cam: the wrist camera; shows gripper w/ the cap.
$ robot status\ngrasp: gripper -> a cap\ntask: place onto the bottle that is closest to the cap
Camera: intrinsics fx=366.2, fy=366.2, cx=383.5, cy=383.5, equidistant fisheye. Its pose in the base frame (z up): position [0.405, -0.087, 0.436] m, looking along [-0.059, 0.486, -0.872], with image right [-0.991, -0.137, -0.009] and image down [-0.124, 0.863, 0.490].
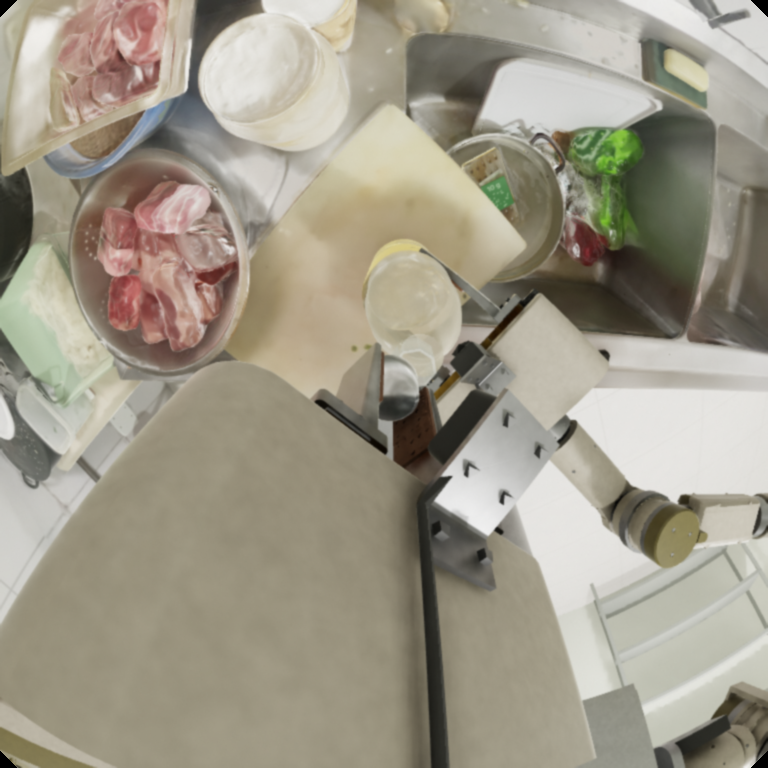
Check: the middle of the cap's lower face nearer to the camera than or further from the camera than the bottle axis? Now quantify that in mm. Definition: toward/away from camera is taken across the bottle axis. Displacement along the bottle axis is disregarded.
3 mm further
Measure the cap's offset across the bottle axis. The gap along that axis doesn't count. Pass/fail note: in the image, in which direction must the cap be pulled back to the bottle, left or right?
Right
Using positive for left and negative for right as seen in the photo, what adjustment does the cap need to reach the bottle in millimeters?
-14 mm
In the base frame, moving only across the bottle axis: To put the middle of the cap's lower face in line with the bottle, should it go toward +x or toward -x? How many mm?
13 mm -x
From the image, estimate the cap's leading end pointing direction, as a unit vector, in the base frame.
[-0.02, 0.00, -1.00]
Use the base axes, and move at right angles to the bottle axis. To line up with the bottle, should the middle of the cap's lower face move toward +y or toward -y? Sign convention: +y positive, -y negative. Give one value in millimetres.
-6
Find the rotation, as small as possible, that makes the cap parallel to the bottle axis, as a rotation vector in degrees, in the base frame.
[0, -1, 0]
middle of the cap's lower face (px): x=389, y=379
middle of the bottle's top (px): x=414, y=369
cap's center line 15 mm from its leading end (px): x=389, y=393
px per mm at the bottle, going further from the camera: 1.6
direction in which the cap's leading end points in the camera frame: [0.02, -0.49, 0.87]
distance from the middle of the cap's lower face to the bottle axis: 14 mm
